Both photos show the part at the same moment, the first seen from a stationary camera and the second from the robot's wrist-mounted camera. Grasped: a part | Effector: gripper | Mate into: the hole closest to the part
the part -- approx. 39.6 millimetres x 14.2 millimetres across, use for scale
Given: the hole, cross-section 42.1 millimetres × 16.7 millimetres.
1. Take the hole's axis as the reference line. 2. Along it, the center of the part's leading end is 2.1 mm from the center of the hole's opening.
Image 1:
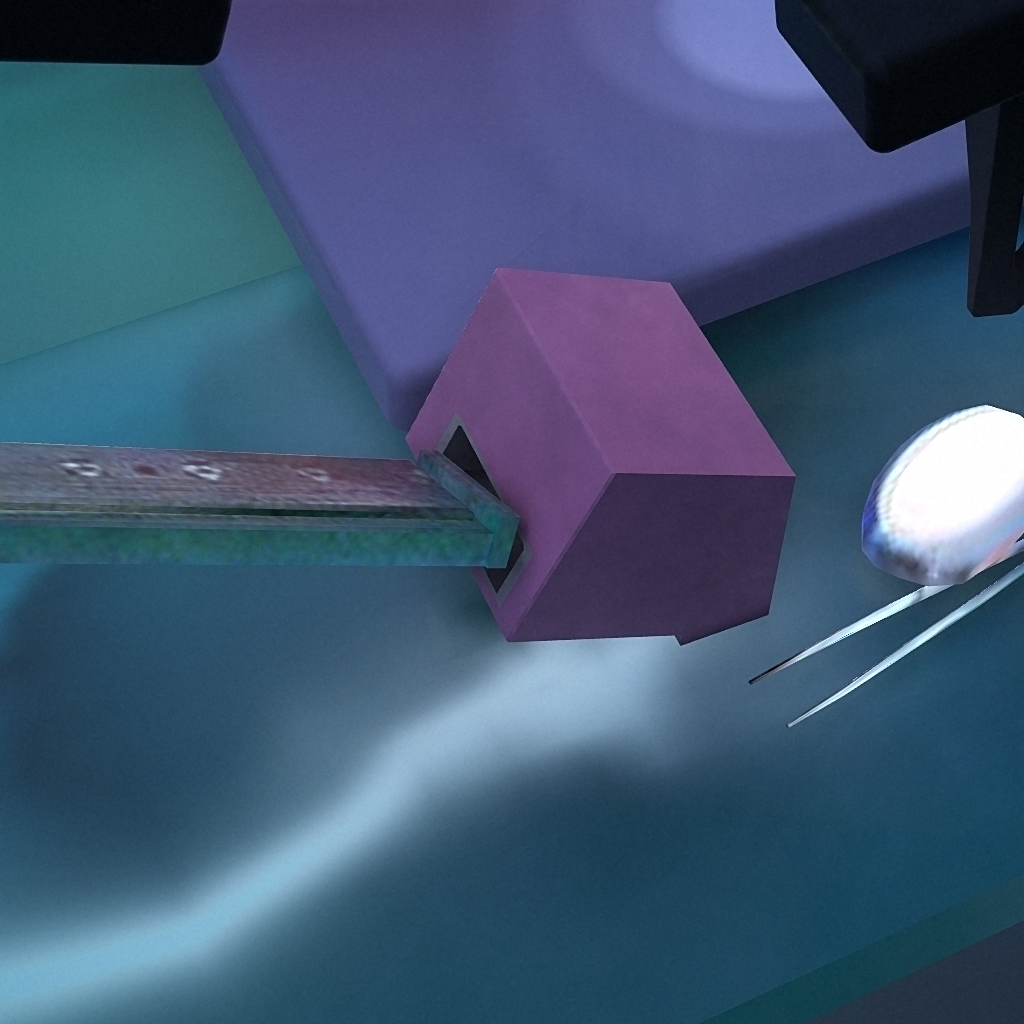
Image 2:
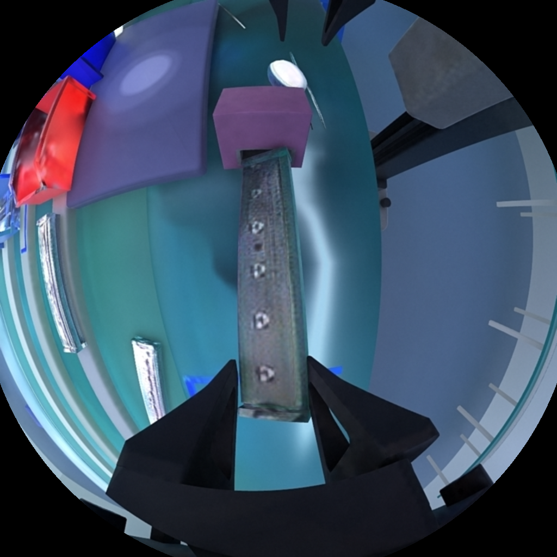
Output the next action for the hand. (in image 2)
Twist the part 22 degrees clockwise, as seen from its rear end. Then push it straight in.
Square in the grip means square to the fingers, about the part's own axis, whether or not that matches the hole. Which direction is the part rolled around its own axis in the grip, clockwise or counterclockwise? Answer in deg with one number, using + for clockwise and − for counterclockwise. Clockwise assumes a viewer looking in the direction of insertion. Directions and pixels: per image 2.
-23
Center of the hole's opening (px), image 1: (477, 507)
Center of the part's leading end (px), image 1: (471, 506)
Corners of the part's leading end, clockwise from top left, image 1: (438, 448), (521, 514), (505, 568), (424, 499)
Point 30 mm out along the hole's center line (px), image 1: (372, 506)
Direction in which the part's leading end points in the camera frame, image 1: [0.81, 0.02, 0.58]
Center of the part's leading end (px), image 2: (265, 158)
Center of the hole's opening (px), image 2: (265, 156)
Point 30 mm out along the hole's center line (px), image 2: (266, 181)
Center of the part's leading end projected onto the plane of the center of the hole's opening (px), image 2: (265, 156)
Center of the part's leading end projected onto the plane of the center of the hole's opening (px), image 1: (478, 506)
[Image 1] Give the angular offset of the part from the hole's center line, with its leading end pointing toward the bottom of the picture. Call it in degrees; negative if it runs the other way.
1
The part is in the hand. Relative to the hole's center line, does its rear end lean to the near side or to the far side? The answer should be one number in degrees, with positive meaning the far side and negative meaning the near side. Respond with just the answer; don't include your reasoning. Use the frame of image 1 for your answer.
-1
